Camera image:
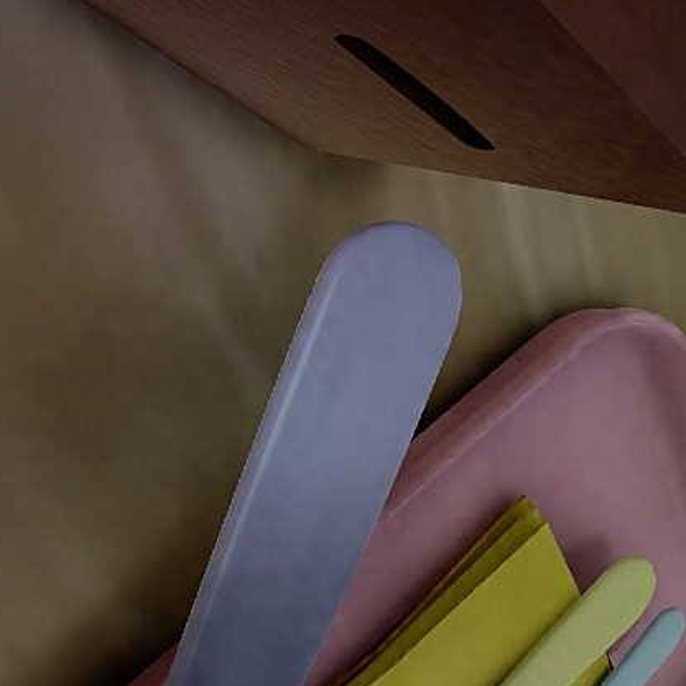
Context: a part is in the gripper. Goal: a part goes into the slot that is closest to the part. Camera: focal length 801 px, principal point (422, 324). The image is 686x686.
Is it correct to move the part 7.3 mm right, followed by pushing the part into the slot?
Not yet. That move goes the wrong way. Tilt the part's rear end 2.6° left and 3.4° away from the camera, pivoting on its leading end. Shift the part 7.3 mm left. Then push it straight in.
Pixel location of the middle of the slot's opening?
(422, 97)
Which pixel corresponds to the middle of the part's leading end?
(428, 231)
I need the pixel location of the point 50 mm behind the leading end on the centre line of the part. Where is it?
(240, 661)
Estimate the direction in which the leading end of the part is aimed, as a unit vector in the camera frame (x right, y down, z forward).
[0.39, -0.91, 0.10]
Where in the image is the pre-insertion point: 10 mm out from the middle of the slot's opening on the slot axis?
(382, 176)
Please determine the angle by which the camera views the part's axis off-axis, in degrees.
77.9°
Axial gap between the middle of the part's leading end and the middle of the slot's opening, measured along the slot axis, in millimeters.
13.4 mm
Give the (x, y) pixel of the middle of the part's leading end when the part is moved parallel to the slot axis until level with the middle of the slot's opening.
(480, 125)
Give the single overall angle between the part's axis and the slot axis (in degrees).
4.3°
